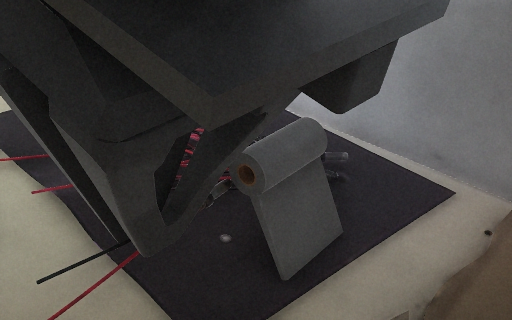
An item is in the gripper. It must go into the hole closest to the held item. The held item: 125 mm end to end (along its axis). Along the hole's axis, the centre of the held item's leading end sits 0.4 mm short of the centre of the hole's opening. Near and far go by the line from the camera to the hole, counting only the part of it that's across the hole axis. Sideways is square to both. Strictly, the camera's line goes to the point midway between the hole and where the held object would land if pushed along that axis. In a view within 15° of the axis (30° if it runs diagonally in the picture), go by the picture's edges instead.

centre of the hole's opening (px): [246, 174]
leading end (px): [229, 182]
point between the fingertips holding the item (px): [148, 239]
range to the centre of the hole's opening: 19.8 cm
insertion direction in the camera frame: [0.63, -0.36, 0.69]
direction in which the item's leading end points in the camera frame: [0.63, -0.44, 0.64]
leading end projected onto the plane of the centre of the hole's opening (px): [230, 181]

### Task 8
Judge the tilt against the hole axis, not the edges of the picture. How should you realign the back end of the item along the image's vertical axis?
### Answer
Tilt it up

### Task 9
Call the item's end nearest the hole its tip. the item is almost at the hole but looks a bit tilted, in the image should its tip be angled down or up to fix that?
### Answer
its tip should be angled down.

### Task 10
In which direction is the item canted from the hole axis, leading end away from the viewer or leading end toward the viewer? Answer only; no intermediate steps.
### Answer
toward

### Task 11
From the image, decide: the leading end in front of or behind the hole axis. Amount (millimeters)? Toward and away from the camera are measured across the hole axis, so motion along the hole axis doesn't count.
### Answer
9 mm behind

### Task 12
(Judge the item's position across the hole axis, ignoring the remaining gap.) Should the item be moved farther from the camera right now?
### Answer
No
